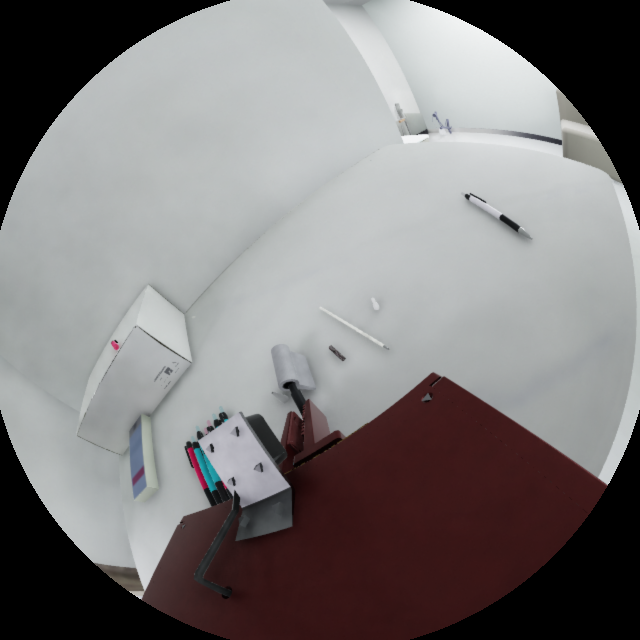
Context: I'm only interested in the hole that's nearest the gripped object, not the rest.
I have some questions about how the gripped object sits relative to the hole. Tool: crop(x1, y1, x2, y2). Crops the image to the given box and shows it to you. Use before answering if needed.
crop(230, 340, 330, 440)
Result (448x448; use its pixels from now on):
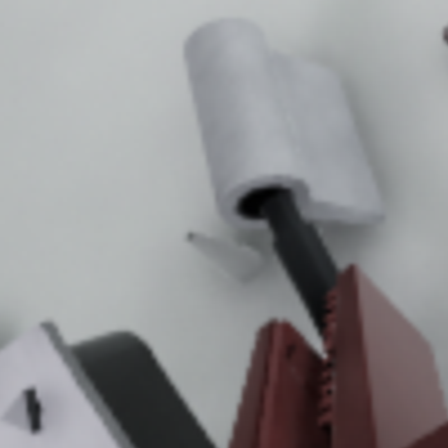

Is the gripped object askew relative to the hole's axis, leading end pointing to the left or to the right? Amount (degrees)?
left, 10.7°

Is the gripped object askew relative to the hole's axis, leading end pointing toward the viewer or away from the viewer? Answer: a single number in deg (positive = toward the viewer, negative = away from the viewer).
-0.7

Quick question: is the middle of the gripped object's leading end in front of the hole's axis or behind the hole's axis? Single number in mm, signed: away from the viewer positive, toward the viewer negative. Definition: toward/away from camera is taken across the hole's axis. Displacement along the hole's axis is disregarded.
-0.3

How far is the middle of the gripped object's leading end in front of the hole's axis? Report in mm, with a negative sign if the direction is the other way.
0.3

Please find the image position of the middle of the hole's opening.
[264, 202]

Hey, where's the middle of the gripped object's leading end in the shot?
[276, 204]

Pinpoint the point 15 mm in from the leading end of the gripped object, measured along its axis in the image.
[308, 263]

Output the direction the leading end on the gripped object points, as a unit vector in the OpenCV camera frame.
[-0.47, -0.57, 0.67]

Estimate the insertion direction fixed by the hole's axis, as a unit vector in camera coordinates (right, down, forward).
[-0.30, -0.63, 0.72]

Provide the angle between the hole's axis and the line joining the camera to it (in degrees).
57.2°

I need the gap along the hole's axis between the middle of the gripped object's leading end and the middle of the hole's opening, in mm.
1.3 mm

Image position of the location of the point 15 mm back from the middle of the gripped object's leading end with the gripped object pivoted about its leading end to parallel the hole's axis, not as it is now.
[294, 268]

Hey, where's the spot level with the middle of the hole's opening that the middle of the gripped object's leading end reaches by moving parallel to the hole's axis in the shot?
[275, 199]

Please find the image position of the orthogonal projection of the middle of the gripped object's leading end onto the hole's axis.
[266, 208]
